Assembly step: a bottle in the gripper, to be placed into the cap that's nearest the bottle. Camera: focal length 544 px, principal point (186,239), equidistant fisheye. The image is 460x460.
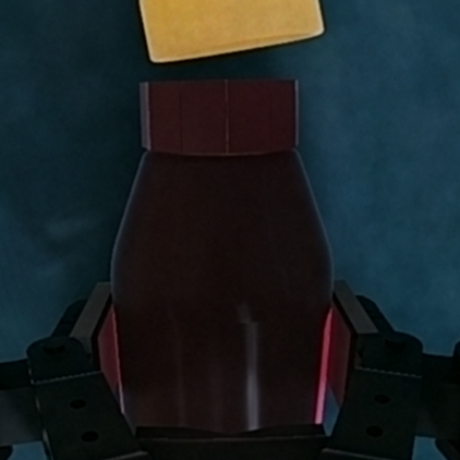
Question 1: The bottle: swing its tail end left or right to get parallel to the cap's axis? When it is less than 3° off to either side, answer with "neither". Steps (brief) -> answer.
Leading end at (219,80)
50 mm back along its center line: (222,281)
If it were straight, that would be at (253,278)
The difference has a component of 31.4 px left
At about 3.93 px/mm, that's 31.4 / 3.93 = 8.0 mm
Its tail end leans asin(8.0 / 50) = 9° that way, so its leading end points right
Answer: Right
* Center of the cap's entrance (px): (237,46)
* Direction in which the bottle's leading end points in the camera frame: [-0.03, -0.96, -0.28]
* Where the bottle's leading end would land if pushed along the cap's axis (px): (213,48)
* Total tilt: 9°
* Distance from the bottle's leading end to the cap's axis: 9.3 mm
